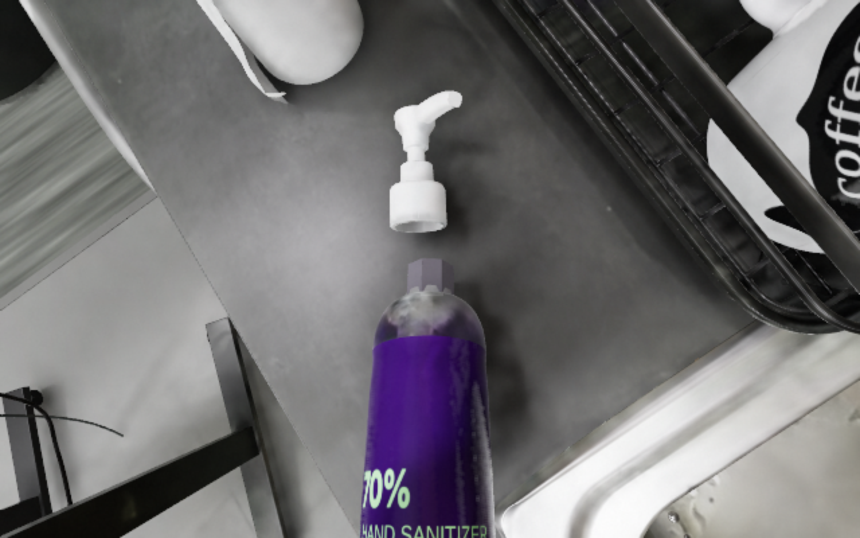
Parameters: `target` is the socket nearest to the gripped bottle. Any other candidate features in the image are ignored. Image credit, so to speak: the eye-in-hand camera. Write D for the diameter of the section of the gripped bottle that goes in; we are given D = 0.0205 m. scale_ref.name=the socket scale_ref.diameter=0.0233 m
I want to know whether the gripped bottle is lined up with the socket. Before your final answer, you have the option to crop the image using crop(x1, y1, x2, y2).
crop(310, 170, 610, 470)
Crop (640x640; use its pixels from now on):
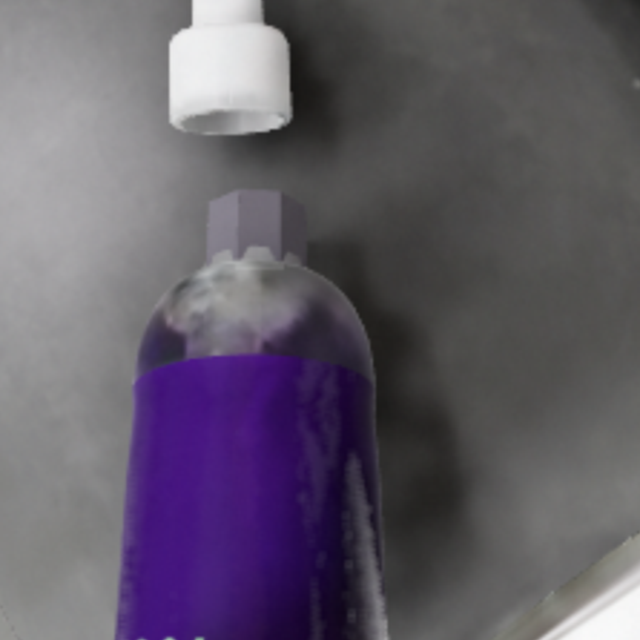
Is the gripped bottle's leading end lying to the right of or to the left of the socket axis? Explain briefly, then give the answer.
Leading end at (256, 213), socket at (231, 122)
Gap along the axis ≈ 21.5 mm
Pushed straight in, it lands at (252, 115)
Its miss has a component of 21.0 px right
Scale that way ≈ 4.53 px/mm
Offset = 21.0 / 4.53 = 4.6 mm
So: right
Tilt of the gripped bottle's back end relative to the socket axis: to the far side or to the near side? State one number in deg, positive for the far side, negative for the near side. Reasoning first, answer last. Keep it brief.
If it were straight, the gripped bottle would be seen about 83° from end-on
It's seen about 62° from end-on
Its back end leans 83 - 62 = 21° to the near side, so its leading end points to the far side
So: -21
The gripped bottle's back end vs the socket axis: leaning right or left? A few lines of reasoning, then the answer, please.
Leading end at (256, 213)
50 mm back along its center line: (254, 444)
If it were straight, that would be at (265, 450)
The difference has a component of 11.8 px left
At about 5.0 px/mm, that's 11.8 / 5.0 = 2.4 mm
Its back end leans asin(2.4 / 50) = 3° that way, so its leading end points right
So: left
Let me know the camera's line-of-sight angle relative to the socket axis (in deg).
78°
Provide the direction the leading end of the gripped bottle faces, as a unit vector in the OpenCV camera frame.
[0.01, -0.89, 0.46]
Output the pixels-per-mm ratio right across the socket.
4.5
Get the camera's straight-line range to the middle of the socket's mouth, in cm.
22.1 cm
